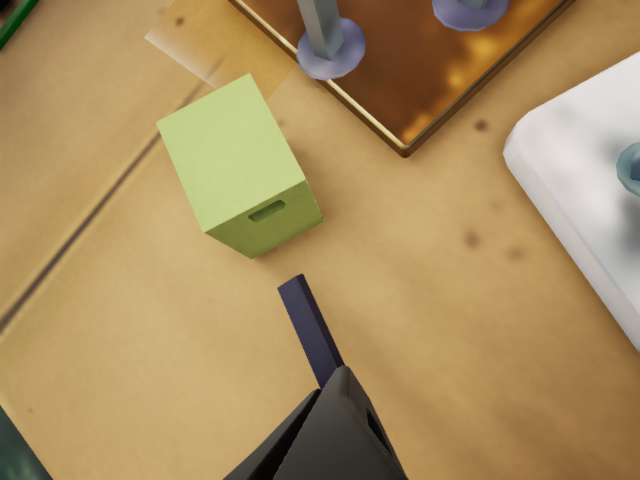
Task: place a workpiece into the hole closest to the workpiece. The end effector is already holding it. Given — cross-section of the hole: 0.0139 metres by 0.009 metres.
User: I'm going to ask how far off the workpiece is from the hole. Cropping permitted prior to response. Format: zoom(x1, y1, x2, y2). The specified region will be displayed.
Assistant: zoom(150, 90, 440, 380)
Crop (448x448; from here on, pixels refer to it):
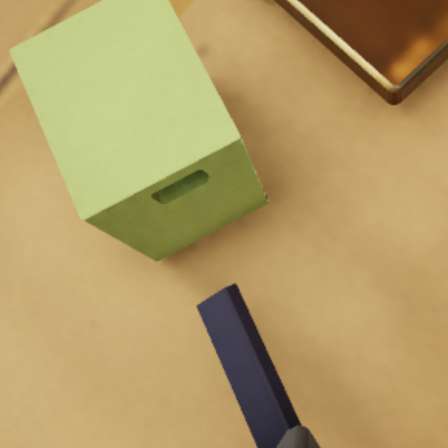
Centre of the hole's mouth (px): (182, 187)
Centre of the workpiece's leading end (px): (215, 293)
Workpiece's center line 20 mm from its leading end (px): (255, 381)
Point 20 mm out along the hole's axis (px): (219, 263)
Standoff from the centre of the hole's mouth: 26.2 mm
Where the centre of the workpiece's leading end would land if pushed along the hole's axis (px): (165, 189)

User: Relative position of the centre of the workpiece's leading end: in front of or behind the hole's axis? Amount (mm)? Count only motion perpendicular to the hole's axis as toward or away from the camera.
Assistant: 2.8 mm in front

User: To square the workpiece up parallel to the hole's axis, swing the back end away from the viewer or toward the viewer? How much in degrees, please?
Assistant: 1 deg away

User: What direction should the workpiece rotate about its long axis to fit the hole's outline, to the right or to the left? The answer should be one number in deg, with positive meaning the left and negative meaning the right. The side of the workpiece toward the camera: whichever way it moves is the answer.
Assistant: -29
